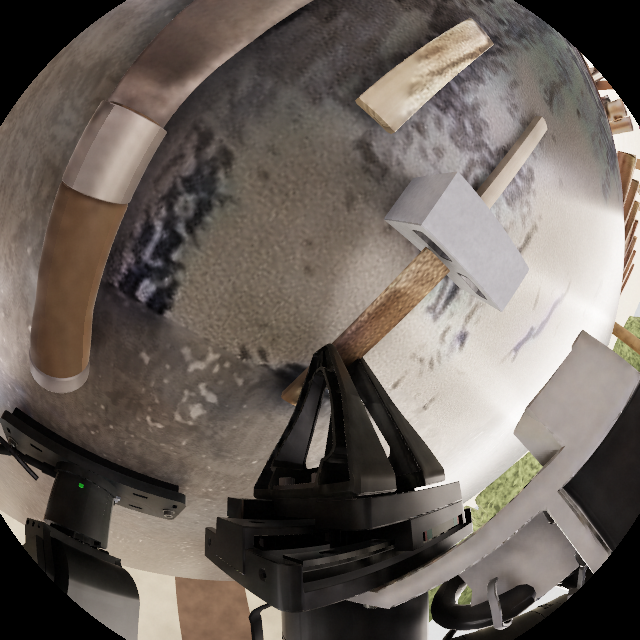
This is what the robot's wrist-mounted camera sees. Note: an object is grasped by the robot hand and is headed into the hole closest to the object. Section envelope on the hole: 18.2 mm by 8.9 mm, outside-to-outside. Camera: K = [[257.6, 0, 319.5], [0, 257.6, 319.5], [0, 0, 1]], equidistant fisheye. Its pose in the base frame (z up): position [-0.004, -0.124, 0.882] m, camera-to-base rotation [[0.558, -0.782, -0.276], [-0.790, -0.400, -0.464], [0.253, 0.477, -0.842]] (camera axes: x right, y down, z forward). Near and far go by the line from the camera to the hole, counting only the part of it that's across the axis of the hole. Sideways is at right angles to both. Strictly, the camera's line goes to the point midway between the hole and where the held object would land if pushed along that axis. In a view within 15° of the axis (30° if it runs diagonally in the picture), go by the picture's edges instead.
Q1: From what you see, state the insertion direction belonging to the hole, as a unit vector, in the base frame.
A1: [1.00, 0.00, 0.00]
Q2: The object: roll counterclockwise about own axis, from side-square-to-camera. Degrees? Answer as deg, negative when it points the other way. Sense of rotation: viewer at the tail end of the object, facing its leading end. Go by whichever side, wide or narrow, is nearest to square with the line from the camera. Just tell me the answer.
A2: -30
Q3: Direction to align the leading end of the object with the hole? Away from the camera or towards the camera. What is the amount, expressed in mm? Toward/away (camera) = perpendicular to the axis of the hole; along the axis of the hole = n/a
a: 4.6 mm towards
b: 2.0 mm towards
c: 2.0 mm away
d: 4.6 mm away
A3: a
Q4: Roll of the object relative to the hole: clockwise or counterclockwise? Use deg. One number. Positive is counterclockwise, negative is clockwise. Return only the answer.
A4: 3
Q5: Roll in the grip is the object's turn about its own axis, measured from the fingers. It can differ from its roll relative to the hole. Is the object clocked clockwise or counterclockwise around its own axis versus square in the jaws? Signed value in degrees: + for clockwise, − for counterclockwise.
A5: -13
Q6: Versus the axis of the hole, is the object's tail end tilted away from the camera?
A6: yes
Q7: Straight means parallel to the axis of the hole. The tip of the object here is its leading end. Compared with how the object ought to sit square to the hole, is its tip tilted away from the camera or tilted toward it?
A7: Toward it
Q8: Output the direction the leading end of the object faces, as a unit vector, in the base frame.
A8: [0.98, 0.00, 0.21]
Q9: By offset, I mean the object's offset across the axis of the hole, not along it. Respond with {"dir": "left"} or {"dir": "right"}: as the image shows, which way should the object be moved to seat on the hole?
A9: {"dir": "left"}
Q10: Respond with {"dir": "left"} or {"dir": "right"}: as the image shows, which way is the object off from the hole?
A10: {"dir": "right"}
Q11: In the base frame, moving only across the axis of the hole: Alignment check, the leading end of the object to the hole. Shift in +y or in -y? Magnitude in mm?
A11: 6.8 mm +y
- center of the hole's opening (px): (433, 245)
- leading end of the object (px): (438, 258)
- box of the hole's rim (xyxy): [415, 231, 449, 259]
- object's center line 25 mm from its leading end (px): (400, 298)
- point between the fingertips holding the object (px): (337, 353)
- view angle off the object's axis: 89 degrees
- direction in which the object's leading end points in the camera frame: [0.60, -0.67, -0.45]
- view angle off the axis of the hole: 78 degrees
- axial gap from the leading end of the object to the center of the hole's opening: 2.3 mm
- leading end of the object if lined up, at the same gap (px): (430, 250)
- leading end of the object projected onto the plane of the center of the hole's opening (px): (441, 254)
